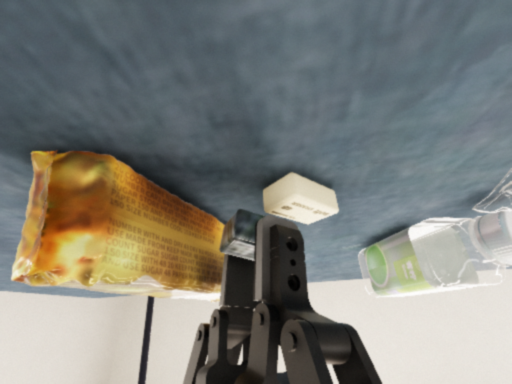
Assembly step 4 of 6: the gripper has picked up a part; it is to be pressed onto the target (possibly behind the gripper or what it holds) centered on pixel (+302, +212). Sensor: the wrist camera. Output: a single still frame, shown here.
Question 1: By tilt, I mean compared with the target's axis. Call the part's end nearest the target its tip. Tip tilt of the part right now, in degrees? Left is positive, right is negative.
-8°

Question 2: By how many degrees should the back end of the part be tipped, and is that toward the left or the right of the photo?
8°, toward the right.

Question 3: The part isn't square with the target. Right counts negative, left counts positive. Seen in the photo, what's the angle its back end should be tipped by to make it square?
-8°

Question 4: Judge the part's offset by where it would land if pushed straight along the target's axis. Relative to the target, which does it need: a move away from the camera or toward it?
away

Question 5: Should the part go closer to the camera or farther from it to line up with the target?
Farther

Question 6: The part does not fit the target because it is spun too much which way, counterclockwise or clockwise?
counterclockwise

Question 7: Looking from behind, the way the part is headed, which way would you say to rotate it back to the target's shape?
Clockwise.

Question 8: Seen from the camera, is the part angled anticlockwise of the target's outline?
Yes

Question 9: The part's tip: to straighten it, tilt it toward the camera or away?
Toward, by 6°.

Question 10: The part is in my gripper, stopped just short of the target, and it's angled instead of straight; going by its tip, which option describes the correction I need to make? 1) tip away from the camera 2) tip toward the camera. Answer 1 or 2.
2

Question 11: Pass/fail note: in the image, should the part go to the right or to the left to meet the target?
To the right

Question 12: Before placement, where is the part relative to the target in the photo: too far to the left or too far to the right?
It's too far to the left.

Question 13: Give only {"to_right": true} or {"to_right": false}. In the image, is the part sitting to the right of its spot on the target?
{"to_right": false}
